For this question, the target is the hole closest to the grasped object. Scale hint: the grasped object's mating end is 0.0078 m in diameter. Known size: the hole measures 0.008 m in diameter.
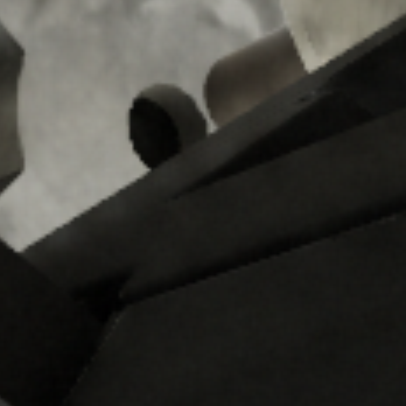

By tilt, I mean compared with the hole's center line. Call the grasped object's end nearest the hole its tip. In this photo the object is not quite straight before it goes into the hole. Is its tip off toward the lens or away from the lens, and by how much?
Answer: Away from the lens, 7°
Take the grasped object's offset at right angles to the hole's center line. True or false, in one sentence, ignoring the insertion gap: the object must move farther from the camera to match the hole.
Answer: False, it must not move farther from the camera.
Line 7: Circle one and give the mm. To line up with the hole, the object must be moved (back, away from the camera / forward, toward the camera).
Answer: Forward, toward the camera, 3.7 mm
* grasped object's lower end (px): (244, 97)
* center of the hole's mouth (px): (168, 131)
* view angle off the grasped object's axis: 33 degrees
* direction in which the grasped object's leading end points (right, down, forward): [-0.57, 0.34, 0.75]
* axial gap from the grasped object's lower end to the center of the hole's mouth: 6.5 mm
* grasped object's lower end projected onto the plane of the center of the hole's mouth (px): (199, 116)
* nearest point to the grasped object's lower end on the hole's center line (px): (213, 111)
